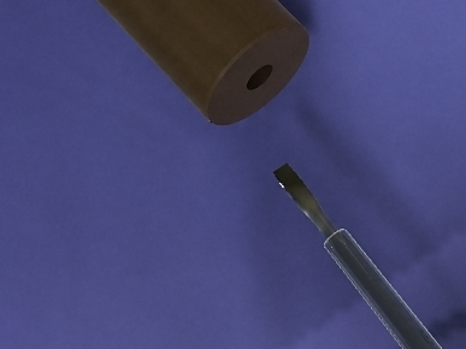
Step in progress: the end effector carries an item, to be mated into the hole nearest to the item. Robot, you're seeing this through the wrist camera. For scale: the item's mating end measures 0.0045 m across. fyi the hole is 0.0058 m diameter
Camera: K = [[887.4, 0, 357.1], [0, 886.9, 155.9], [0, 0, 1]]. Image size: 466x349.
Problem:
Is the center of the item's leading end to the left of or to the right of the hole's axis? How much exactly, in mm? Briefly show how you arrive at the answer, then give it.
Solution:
Leading end at [279, 168], hole at [259, 77]
Gap along the axis ≈ 15.4 mm
Pushed straight in, it lands at [219, 103]
Its miss has a component of 47.4 px to the left
Scale that way ≈ 5.97 px/mm
Offset = 47.4 / 5.97 = 7.9 mm
=> 7.9 mm left

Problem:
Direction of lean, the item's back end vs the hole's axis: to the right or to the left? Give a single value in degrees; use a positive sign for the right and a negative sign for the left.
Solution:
-5

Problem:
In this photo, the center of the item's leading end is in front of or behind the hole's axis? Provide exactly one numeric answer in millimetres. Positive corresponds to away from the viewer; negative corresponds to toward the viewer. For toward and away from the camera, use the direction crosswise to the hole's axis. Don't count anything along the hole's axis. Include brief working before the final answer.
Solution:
Leading end at [279, 168], hole at [259, 77]
Gap along the axis ≈ 15.4 mm
Pushed straight in, it lands at [219, 103]
Its miss has a component of 8.5 px toward the viewer
Scale that way ≈ 2.43 px/mm
Offset = 8.5 / 2.43 = 3.5 mm
=> -3.5

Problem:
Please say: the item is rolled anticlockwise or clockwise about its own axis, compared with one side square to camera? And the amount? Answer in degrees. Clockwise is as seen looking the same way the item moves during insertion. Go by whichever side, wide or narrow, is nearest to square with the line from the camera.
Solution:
12° clockwise
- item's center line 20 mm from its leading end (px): [355, 264]
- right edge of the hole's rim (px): [272, 65]
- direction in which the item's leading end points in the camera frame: [-0.61, -0.74, 0.27]
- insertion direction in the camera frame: [-0.67, -0.69, 0.27]
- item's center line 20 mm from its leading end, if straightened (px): [364, 257]
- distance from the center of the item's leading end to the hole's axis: 8.7 mm
